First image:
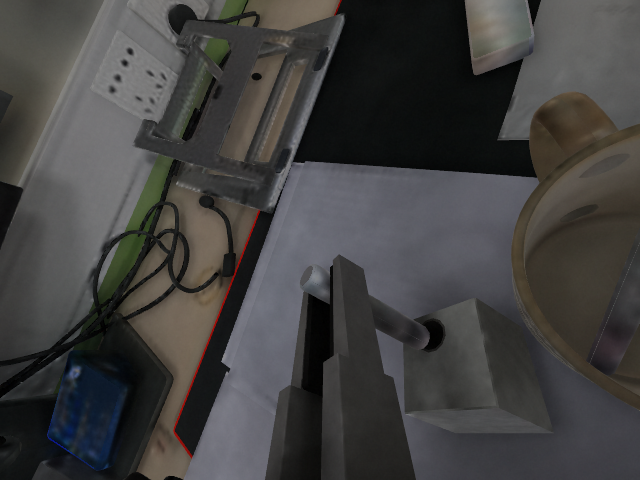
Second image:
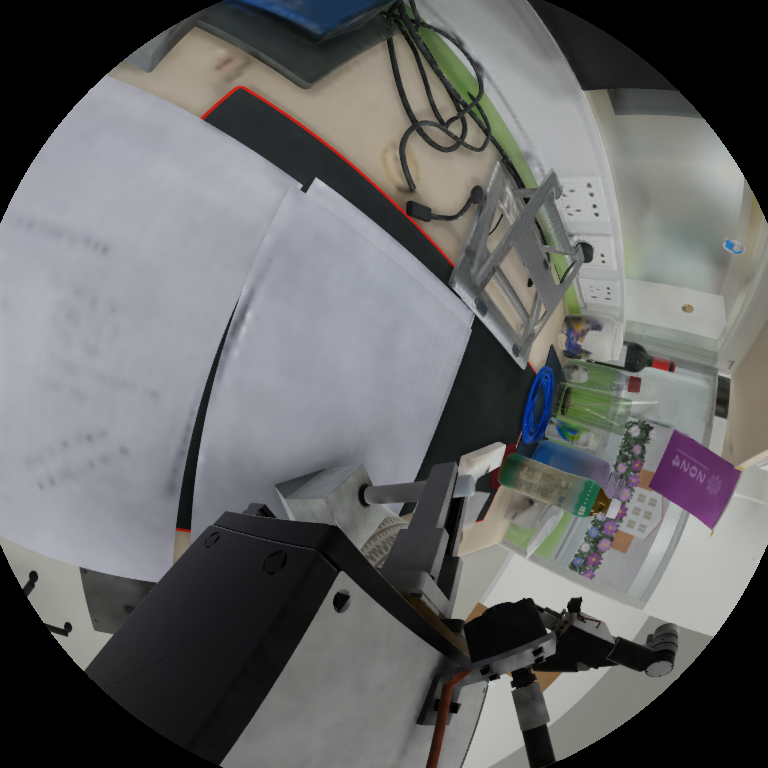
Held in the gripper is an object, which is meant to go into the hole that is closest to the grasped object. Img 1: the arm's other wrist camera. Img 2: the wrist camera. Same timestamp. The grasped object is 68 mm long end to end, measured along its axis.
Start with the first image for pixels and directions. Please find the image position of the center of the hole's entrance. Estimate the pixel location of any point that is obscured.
(430, 334)

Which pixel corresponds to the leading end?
(420, 338)

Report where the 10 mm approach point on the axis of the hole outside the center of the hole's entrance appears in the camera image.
(416, 327)

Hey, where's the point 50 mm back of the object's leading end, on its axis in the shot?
(340, 294)

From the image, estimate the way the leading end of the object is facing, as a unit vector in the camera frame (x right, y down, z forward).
[0.80, 0.49, 0.34]

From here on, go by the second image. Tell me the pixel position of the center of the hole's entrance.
(365, 495)

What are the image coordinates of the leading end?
(368, 495)

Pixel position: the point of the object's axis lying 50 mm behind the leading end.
(442, 488)

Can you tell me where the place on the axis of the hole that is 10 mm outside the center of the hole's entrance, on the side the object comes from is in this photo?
(378, 494)

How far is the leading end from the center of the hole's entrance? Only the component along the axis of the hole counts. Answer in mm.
5.3 mm

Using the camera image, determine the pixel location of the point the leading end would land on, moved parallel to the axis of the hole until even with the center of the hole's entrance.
(362, 496)

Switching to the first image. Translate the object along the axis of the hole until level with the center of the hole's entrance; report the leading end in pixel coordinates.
(428, 342)
